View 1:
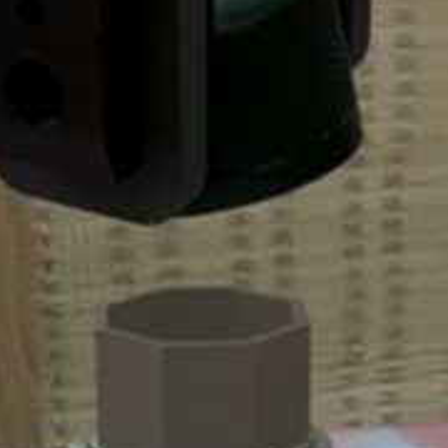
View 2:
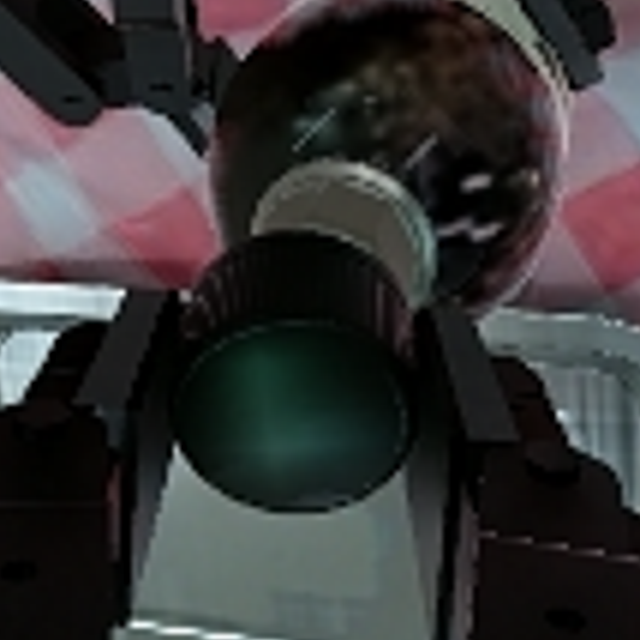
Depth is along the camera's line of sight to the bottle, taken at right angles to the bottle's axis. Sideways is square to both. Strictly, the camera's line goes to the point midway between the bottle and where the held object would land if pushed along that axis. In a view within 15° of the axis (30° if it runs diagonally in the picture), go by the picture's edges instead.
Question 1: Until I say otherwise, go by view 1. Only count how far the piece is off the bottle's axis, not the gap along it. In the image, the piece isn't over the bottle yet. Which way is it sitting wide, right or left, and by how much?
Right, 2.9 mm

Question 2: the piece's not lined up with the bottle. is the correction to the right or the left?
to the left

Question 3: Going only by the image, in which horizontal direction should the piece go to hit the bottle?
Leftward

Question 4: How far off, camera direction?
2.0 mm too close to the camera.

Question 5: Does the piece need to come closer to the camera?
No.

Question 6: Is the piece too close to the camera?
Yes.

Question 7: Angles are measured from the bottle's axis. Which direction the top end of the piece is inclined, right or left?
It is inclined to the left.

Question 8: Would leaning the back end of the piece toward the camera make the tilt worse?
Yes

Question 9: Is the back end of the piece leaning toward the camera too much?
Yes

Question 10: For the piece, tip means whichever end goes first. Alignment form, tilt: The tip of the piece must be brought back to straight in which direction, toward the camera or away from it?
The tip must be brought back 6.2° toward the camera.
